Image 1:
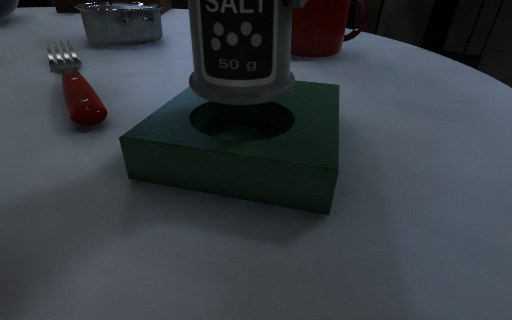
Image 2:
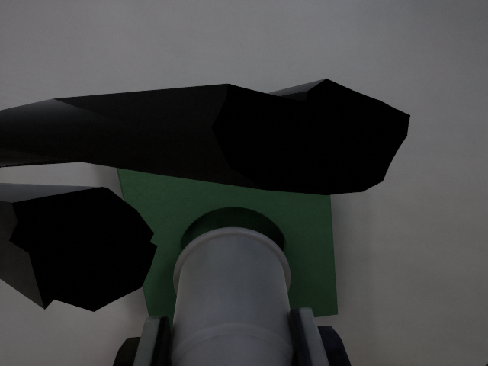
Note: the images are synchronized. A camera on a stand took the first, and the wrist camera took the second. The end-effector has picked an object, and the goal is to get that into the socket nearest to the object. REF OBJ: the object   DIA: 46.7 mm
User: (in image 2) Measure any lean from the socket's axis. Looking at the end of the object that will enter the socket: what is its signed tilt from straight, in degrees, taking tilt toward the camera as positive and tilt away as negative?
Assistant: 5°
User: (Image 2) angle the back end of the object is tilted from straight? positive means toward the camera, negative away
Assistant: -5°
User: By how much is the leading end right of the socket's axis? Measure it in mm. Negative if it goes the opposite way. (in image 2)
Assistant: -0.4
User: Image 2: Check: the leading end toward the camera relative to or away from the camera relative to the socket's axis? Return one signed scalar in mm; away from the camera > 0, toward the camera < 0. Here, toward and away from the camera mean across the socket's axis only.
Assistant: -0.5
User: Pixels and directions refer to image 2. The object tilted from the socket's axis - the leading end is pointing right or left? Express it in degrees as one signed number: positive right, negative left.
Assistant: 0
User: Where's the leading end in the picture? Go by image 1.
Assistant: [242, 83]
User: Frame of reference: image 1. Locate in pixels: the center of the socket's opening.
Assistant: [242, 115]
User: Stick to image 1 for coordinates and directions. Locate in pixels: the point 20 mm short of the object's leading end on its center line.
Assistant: [241, 37]
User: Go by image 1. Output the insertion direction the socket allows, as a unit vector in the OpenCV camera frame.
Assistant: [-0.03, 0.85, 0.53]
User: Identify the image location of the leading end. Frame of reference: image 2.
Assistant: [232, 276]
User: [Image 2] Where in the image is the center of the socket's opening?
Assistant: [233, 259]
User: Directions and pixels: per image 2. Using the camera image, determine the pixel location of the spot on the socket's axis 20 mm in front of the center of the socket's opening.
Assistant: [233, 283]
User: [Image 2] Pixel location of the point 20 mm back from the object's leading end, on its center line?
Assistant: [232, 308]
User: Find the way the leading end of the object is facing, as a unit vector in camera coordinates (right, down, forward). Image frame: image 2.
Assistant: [-0.03, -0.36, 0.93]
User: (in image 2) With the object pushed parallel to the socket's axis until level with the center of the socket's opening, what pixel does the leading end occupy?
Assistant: [232, 258]
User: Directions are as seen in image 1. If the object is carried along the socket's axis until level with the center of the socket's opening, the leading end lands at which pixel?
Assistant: [242, 115]
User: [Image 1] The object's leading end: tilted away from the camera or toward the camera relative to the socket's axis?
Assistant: Away
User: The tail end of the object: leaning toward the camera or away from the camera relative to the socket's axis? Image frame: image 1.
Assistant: Toward
